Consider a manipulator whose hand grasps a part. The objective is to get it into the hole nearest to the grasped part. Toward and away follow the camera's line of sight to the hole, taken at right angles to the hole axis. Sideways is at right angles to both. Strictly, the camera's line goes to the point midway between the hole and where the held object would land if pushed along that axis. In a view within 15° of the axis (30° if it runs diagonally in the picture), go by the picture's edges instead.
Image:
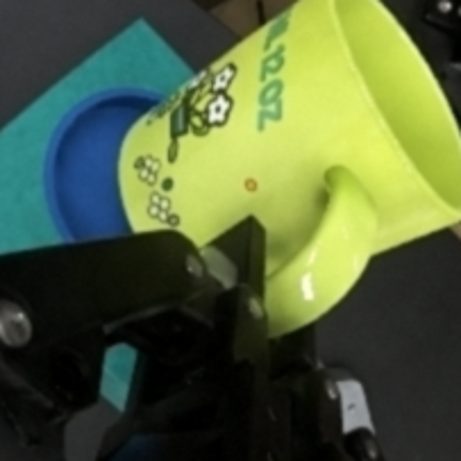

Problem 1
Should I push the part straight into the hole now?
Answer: Not yet. Swing the part's rear end 15° closer to the camera, pivoting on its leading end. Shift the part 18 mm up in the image. Then guide it straight in.
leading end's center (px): (201, 206)
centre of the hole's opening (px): (149, 186)
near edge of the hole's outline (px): (70, 233)
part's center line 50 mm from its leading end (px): (300, 151)
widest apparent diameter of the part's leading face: 210 px
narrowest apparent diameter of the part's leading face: 129 px
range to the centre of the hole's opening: 24.9 cm
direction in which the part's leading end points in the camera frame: [-0.67, 0.33, 0.66]
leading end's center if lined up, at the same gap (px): (177, 167)
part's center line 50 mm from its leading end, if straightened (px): (282, 163)
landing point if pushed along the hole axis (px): (171, 222)
